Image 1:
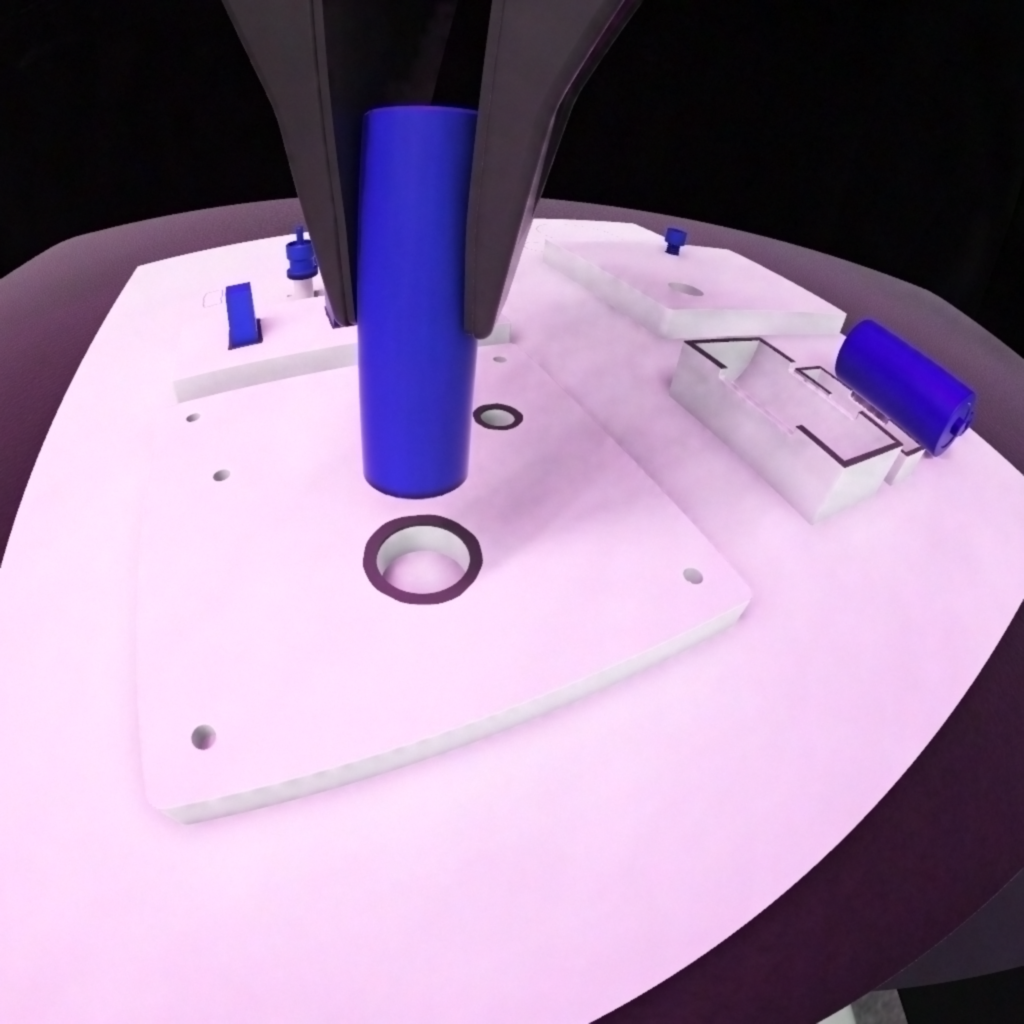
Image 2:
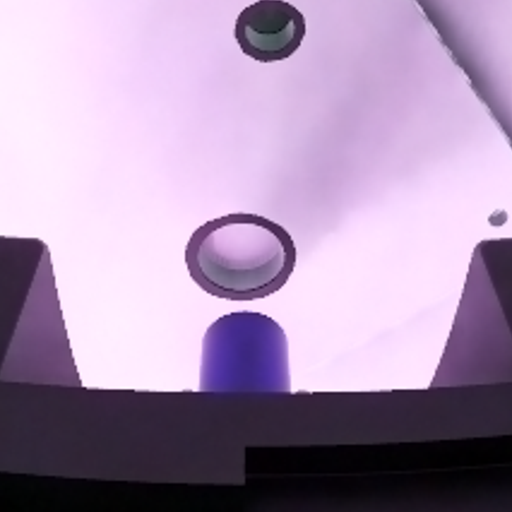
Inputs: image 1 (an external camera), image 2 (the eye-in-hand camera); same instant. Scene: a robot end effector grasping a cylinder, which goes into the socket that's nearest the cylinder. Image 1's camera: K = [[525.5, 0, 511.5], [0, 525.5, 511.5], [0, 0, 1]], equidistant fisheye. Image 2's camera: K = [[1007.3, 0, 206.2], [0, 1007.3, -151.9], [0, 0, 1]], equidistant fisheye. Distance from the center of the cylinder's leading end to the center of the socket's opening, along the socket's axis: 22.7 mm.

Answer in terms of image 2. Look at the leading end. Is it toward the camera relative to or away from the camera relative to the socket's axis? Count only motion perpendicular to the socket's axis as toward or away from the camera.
Away
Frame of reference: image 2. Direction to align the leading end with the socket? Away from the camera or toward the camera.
Toward
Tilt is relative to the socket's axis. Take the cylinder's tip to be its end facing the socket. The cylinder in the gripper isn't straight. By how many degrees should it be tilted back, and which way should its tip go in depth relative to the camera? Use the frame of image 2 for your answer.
7°, tip toward the camera
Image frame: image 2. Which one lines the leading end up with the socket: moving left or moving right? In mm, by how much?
Left, 0.3 mm
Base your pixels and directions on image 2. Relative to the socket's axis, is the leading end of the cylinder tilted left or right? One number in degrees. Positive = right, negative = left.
1
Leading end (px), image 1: (415, 471)
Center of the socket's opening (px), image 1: (423, 556)
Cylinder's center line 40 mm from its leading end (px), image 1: (425, 185)
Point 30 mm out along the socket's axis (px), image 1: (419, 416)
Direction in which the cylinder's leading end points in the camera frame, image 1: [-0.10, 0.80, 0.59]
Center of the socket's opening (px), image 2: (241, 258)
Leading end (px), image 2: (244, 345)
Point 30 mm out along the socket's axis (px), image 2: (243, 356)
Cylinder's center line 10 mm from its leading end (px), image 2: (244, 375)
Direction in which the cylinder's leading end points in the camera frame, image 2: [0.04, -0.09, 1.00]
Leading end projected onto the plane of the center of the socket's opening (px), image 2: (243, 273)
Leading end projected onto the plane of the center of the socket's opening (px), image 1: (419, 571)
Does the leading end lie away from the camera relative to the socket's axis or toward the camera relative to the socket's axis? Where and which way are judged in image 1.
Toward
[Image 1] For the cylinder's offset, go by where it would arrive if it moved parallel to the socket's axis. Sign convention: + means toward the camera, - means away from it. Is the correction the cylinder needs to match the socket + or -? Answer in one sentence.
The correction is -.
